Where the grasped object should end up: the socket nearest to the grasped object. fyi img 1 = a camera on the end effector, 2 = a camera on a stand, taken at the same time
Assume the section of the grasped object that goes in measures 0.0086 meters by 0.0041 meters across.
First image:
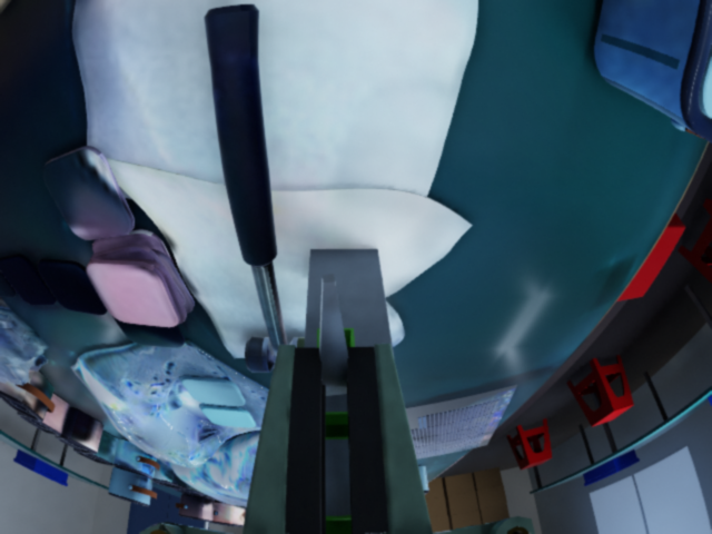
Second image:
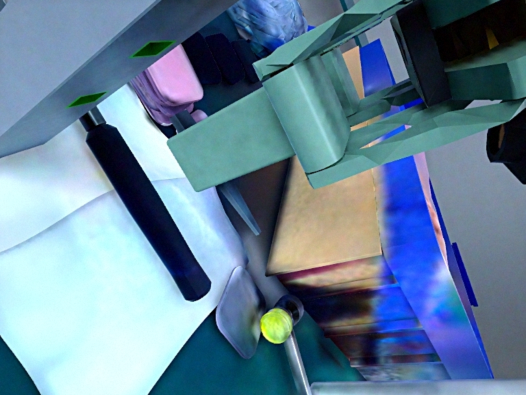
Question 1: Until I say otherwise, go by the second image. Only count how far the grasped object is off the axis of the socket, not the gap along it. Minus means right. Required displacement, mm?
-3.9 mm
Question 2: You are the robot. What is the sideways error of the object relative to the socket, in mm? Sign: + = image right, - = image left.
-3.9 mm
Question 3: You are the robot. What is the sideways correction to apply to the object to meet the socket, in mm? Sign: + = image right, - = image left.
+3.9 mm
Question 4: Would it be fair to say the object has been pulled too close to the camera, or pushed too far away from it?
pushed
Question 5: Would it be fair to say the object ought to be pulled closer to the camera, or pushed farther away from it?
pulled
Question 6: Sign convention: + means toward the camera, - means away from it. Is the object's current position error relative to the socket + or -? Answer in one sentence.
The error is -.
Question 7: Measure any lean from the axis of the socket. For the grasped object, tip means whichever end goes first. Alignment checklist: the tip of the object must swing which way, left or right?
right
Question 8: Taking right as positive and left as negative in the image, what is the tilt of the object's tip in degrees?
-5°
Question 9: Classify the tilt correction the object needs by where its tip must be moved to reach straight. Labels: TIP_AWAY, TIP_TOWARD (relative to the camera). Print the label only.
TIP_TOWARD
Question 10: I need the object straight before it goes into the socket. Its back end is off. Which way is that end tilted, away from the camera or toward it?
Toward the camera.
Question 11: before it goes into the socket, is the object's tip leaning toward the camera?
no
